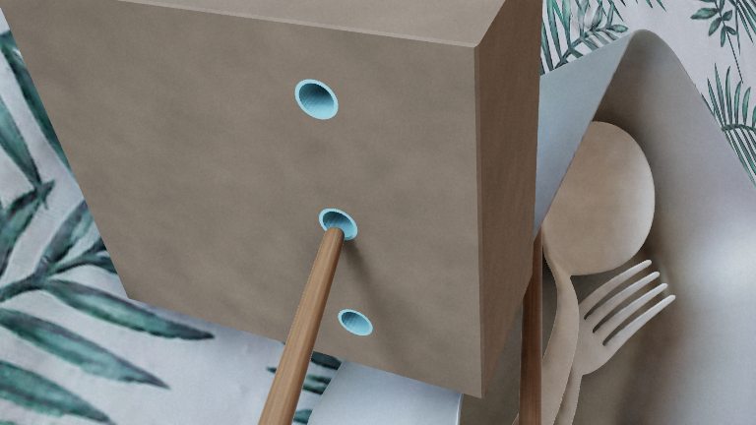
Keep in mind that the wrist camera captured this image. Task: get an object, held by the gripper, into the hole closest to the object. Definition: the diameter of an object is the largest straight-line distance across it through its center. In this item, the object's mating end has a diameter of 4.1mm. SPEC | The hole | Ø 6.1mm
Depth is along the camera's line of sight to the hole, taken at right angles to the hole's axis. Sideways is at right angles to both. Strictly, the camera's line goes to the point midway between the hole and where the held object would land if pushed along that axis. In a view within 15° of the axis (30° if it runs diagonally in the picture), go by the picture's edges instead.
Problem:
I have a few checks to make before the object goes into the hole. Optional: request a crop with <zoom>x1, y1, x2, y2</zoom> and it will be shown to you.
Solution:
<zoom>220, 170, 410, 360</zoom>
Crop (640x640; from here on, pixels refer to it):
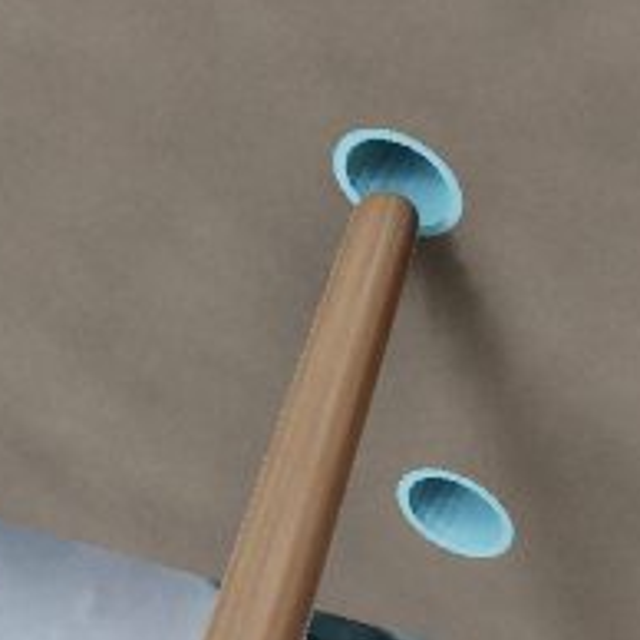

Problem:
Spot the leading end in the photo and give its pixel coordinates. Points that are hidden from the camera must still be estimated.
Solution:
(392, 203)

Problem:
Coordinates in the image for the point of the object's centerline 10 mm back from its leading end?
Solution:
(343, 355)

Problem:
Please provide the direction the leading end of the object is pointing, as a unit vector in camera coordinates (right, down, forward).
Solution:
[0.21, -0.75, 0.62]

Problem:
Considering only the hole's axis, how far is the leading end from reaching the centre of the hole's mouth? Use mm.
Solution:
1.1 mm

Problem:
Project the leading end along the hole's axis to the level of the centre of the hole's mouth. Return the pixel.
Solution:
(400, 190)

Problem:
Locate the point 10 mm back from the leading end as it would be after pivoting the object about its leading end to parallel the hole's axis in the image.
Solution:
(309, 334)

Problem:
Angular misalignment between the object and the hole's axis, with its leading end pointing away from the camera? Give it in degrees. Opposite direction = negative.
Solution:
-1

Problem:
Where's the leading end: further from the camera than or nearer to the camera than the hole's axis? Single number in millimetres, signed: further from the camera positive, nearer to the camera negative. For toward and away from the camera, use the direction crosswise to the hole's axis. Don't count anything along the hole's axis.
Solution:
0.4

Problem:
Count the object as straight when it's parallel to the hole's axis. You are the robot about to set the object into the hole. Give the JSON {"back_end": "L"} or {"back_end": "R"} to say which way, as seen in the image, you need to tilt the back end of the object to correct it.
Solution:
{"back_end": "L"}

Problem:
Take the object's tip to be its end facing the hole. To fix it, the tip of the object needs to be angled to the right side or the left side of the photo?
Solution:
It needs to be angled to the right side.
